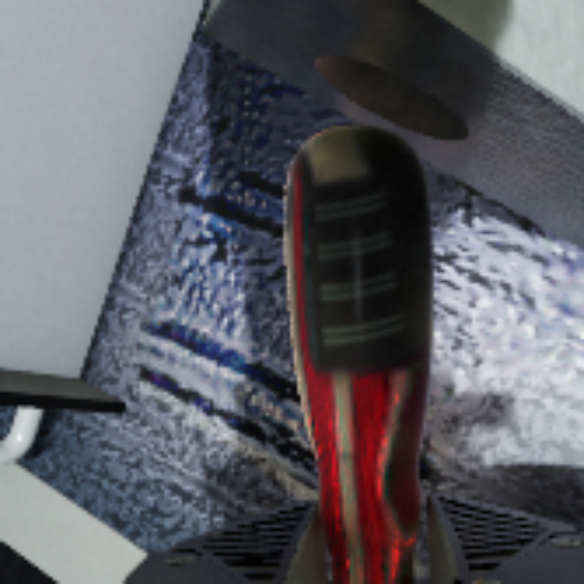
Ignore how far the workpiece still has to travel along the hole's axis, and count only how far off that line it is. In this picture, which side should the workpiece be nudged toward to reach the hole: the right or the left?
It should be nudged toward the right.
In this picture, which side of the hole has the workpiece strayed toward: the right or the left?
It has strayed toward the left.
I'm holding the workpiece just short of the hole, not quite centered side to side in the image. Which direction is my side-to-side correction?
Rightward.
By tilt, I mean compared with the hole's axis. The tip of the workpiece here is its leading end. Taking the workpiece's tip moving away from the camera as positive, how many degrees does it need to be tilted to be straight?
-3.4°
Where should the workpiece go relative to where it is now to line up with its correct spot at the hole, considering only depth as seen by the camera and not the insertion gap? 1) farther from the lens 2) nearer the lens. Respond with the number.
2
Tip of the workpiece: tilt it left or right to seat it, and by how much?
Right by 25.7°
